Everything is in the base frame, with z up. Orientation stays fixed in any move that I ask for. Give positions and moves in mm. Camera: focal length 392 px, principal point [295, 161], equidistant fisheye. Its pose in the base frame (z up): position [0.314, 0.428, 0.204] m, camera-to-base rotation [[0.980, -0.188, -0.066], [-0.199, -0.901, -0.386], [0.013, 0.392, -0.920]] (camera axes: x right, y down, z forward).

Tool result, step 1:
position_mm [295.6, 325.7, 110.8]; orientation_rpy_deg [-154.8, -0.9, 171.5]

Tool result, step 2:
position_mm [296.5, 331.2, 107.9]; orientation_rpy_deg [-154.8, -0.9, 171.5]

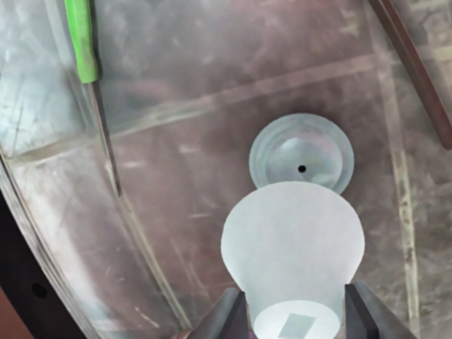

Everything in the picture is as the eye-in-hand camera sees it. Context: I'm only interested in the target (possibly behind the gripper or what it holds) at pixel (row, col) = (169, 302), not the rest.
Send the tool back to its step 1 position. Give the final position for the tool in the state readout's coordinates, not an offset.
[295.6, 325.7, 110.8]
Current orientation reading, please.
[-154.8, -0.9, 171.5]
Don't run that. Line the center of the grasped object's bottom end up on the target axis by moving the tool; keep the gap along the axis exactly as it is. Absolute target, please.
[304.7, 348.1, 107.9]
